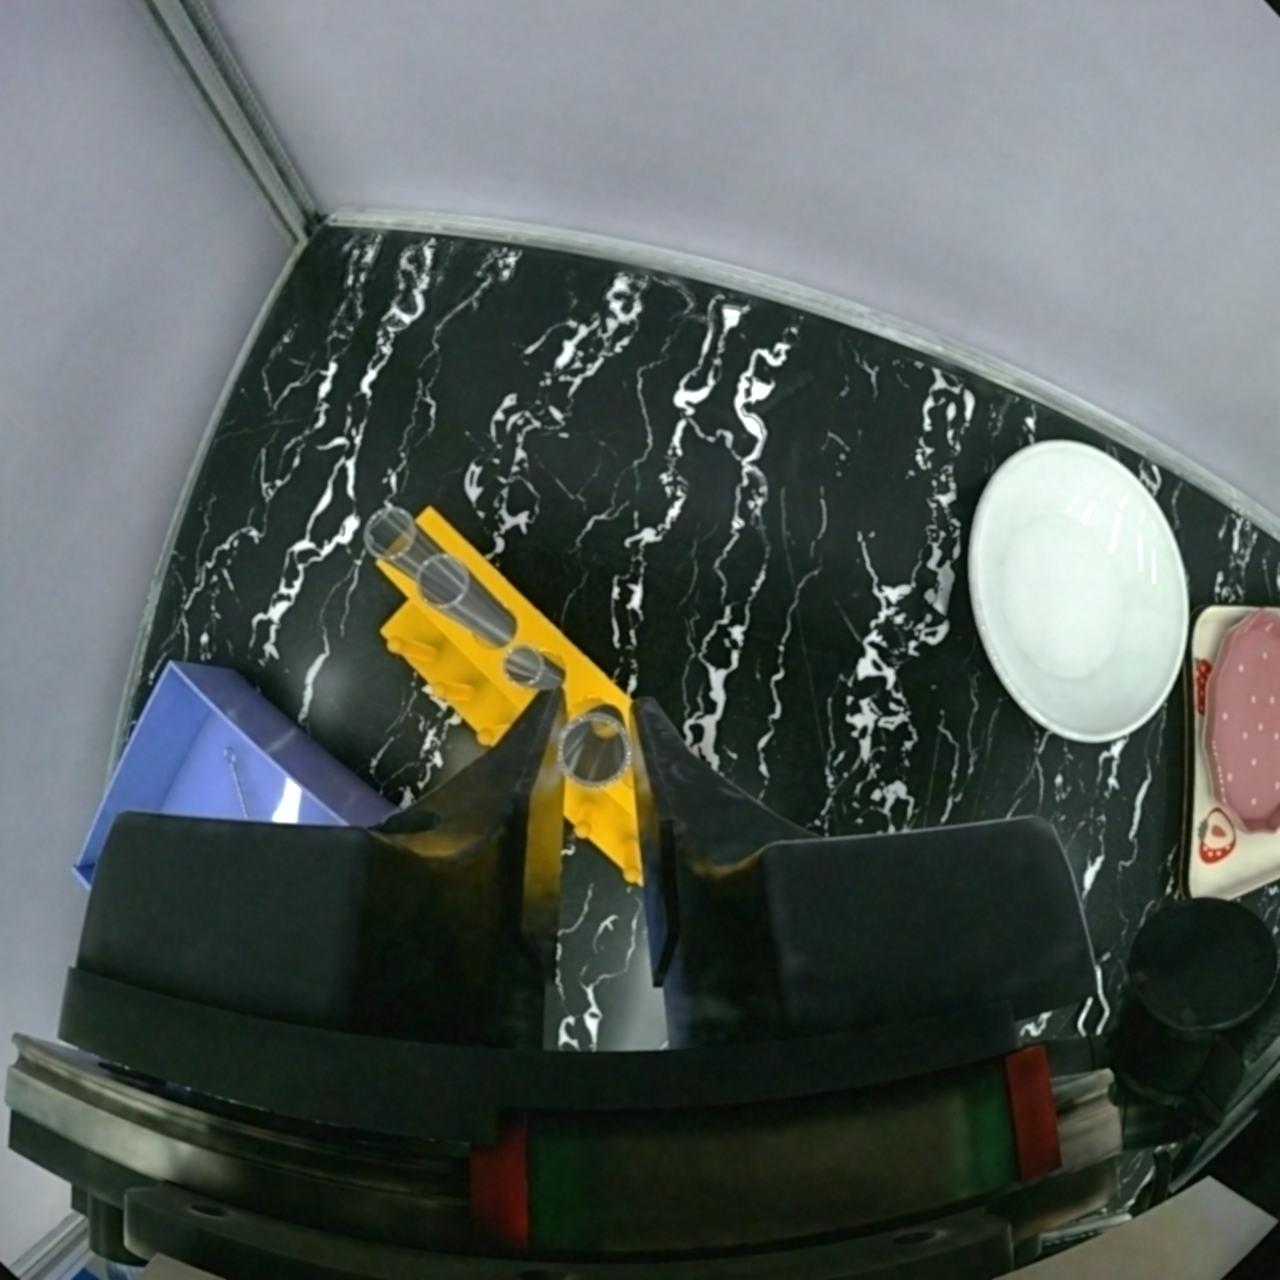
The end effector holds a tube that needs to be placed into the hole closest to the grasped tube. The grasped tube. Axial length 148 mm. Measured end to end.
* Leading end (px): (606, 720)
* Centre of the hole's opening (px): (592, 720)
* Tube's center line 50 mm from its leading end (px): (604, 726)
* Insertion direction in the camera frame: [-0.04, 0.10, 0.99]

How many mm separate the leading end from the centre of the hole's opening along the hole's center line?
Unclear when looking along the axis: roughly 8 to 39 mm. A look from the side would help.
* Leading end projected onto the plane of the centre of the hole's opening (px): (607, 719)
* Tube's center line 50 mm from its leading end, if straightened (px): (604, 724)

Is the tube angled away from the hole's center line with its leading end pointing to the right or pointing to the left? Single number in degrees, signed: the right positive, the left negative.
0.1

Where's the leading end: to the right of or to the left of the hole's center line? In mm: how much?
Right, 7 mm

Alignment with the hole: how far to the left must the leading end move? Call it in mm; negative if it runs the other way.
7

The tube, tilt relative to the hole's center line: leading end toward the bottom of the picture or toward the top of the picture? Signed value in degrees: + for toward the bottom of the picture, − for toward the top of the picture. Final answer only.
-1.1
